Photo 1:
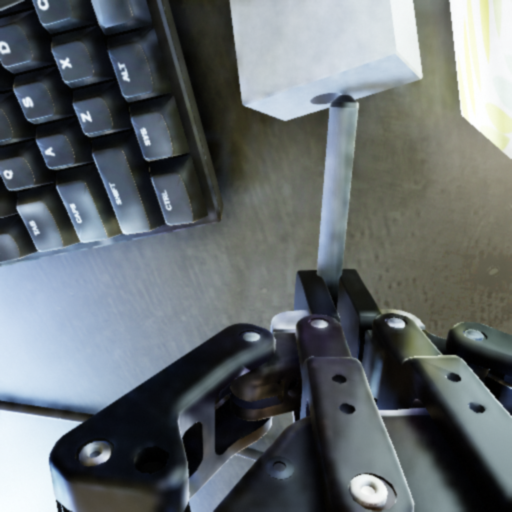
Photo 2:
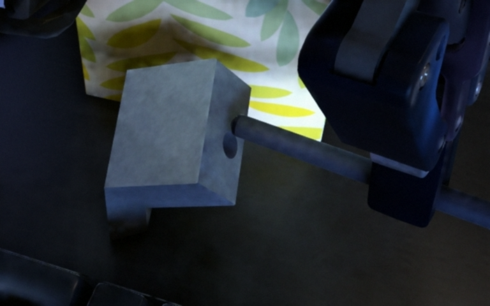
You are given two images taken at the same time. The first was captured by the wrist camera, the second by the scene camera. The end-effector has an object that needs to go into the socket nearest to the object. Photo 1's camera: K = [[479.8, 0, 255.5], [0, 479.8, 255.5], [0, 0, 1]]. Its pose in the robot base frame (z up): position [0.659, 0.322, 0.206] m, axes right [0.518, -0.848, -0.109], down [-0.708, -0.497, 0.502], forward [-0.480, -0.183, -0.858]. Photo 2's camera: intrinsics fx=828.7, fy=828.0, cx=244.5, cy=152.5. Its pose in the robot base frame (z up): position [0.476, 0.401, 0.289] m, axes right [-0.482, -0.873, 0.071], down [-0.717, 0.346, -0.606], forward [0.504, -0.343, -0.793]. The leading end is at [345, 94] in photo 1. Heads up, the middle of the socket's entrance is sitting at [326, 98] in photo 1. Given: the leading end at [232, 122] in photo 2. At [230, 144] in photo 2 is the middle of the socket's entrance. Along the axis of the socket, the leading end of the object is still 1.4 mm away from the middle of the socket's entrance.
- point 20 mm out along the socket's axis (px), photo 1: [334, 162]
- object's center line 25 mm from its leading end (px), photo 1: [337, 177]
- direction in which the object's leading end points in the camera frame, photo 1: [0.03, -0.94, -0.34]
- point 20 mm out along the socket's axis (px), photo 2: [278, 141]
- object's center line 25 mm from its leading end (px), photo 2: [292, 144]
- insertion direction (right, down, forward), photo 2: [-0.86, 0.06, 0.51]
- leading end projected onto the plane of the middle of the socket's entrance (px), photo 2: [228, 123]
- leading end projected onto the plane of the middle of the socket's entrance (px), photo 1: [344, 89]
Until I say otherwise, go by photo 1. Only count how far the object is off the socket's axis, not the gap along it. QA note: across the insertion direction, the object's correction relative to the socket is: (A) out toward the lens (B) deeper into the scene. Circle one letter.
B
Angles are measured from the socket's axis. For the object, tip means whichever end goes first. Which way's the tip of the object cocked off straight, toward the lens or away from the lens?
Toward
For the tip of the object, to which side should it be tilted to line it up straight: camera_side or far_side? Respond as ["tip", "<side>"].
["tip", "far_side"]
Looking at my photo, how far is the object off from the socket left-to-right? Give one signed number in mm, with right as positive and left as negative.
+6 mm
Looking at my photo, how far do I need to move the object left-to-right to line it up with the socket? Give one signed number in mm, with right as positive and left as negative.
-6 mm
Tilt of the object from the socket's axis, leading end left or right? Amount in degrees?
12 deg right
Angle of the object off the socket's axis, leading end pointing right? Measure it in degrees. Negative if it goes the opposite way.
12
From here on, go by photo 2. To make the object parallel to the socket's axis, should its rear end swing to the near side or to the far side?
near side
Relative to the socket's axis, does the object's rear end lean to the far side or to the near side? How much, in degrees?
5 deg to the far side
